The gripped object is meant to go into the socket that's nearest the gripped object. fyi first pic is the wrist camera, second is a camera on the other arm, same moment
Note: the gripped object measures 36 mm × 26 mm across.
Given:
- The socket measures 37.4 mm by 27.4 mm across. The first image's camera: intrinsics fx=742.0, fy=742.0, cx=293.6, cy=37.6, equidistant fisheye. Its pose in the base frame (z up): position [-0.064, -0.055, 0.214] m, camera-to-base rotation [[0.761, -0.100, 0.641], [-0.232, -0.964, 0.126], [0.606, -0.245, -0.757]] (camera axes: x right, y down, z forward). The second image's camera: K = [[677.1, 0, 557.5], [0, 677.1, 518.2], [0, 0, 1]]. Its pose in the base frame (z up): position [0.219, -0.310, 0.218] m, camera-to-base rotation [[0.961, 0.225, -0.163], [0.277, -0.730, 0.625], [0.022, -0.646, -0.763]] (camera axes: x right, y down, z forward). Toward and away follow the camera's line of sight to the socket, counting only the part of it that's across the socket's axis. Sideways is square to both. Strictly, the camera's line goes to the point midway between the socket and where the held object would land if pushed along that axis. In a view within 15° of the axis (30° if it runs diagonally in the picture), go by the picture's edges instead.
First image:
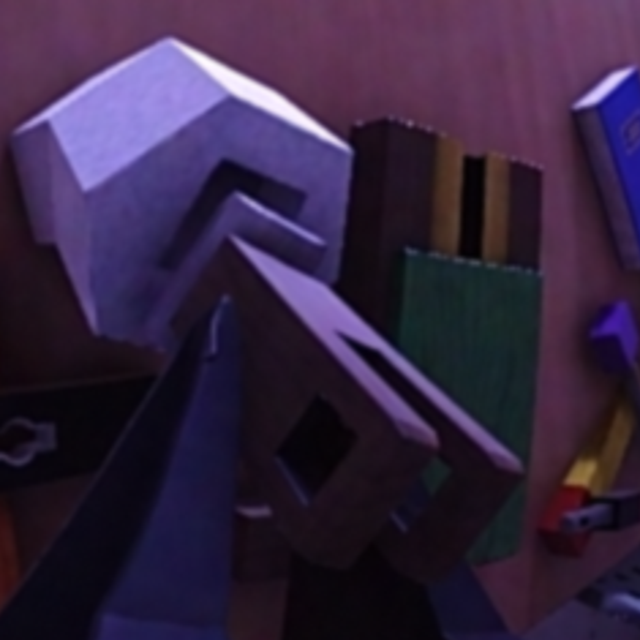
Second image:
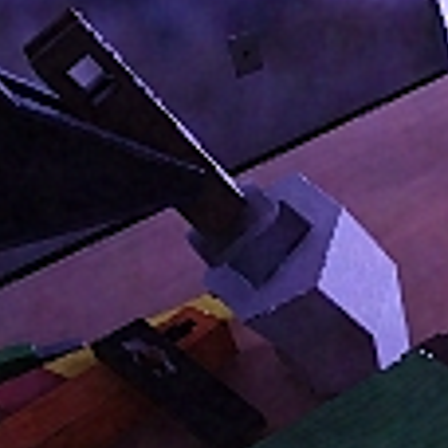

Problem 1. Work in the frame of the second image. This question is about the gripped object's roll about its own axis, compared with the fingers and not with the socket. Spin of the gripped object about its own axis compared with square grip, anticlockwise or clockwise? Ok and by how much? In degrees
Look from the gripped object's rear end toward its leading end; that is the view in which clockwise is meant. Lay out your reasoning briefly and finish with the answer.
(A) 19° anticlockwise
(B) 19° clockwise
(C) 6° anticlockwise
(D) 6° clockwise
Across its leading end, its midline runs from [207, 259] to [272, 203]
Square in the fingers, that would run from [208, 261] to [271, 201]
So it's rolled about 6° clockwise
Answer: D
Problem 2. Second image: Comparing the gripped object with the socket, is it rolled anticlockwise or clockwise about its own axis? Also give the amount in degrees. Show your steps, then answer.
Across its leading end, its midline runs from [207, 259] to [272, 203]
Matched to the socket, that would run from [208, 261] to [271, 201]
So it's rolled about 6° clockwise
Answer: Clockwise, 6°
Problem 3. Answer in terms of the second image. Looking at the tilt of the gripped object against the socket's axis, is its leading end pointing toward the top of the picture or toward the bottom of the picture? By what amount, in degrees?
Down, 6°
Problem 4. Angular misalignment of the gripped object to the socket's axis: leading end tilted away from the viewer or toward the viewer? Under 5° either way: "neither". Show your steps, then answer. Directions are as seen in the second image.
If it were straight, the gripped object would be seen about 56° from end-on
It's seen about 67° from end-on
Its rear end leans 67 - 56 = 11° away from the viewer, so its leading end points toward the viewer
Answer: Toward
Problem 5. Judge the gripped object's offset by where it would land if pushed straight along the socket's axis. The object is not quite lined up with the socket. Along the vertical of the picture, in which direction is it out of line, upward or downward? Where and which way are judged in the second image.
Downward
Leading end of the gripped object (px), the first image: [233, 284]
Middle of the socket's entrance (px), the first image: [226, 244]
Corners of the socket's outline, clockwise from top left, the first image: [219, 156], [310, 194], [233, 320], [139, 295]
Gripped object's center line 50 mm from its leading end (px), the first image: [329, 406]
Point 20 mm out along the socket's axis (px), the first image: [265, 292]
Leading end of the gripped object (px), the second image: [240, 231]
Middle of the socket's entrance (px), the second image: [269, 245]
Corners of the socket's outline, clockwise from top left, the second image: [280, 198], [314, 225], [257, 293], [225, 263]
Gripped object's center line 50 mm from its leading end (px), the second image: [133, 121]
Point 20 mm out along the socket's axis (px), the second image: [234, 214]
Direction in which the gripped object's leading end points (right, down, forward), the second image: [0.37, 0.43, 0.82]
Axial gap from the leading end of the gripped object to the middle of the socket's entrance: 12.3 mm
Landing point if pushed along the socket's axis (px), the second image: [261, 249]
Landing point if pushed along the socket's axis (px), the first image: [211, 255]
